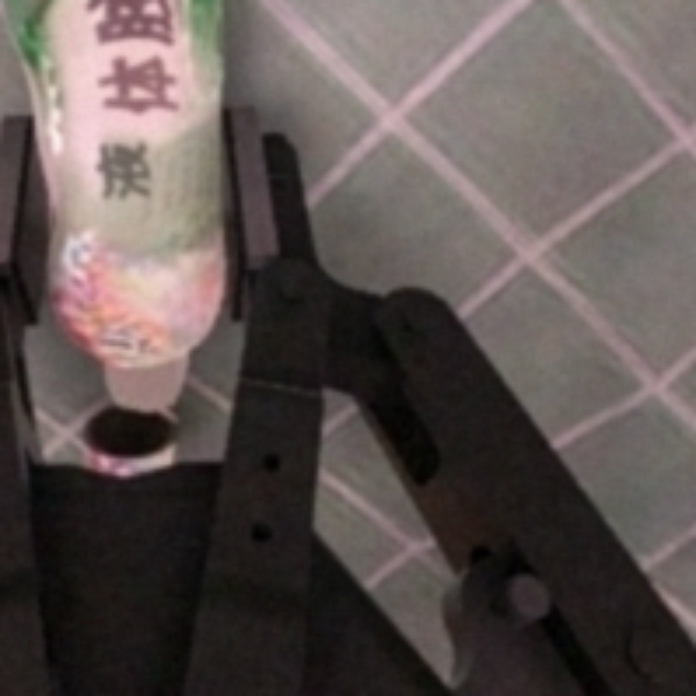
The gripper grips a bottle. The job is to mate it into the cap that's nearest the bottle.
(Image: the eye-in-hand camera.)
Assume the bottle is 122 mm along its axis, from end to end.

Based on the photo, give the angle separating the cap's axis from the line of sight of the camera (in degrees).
52°
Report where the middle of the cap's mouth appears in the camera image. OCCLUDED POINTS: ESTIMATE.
[130, 430]
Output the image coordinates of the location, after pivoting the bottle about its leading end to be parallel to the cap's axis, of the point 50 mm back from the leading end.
[145, 171]
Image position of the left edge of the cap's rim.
[89, 430]
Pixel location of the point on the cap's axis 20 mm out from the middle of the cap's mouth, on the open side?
[128, 356]
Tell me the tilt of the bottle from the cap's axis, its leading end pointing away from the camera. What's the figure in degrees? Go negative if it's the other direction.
4
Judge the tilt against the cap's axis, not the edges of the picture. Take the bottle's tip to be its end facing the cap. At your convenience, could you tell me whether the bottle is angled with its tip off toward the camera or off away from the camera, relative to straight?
Away
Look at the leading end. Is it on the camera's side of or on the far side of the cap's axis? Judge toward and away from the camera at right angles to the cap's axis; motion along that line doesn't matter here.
Camera's side
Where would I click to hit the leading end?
[148, 385]
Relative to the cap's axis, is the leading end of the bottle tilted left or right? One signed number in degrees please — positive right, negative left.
4
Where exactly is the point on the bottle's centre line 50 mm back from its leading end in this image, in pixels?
[129, 178]
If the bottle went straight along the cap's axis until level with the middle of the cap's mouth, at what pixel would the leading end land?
[149, 436]
